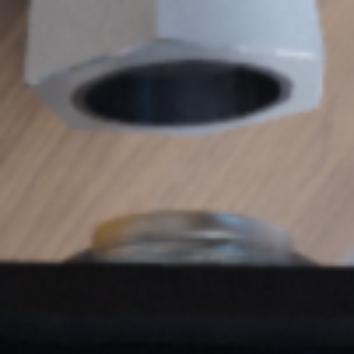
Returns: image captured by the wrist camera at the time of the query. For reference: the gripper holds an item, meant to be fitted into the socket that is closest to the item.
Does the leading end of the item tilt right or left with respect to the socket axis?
right
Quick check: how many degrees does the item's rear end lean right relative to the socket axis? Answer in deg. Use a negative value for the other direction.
-4
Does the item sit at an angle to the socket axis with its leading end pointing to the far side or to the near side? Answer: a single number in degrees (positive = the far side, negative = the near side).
+5
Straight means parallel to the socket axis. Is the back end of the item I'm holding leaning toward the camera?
Yes.
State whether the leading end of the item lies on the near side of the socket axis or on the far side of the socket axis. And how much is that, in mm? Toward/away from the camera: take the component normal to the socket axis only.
Unclear from this view: somewhere between 8.0 mm to the near side and 3.0 mm to the far side. I'd look again from closer, or from another side.
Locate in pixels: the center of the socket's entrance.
(183, 98)
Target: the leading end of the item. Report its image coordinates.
(193, 235)
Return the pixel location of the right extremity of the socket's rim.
(282, 92)
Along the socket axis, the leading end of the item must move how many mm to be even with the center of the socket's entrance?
28.0 mm
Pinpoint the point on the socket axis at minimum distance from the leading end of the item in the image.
(190, 236)
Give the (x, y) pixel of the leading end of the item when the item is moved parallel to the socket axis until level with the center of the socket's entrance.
(186, 95)
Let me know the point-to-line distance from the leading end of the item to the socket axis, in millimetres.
2.1
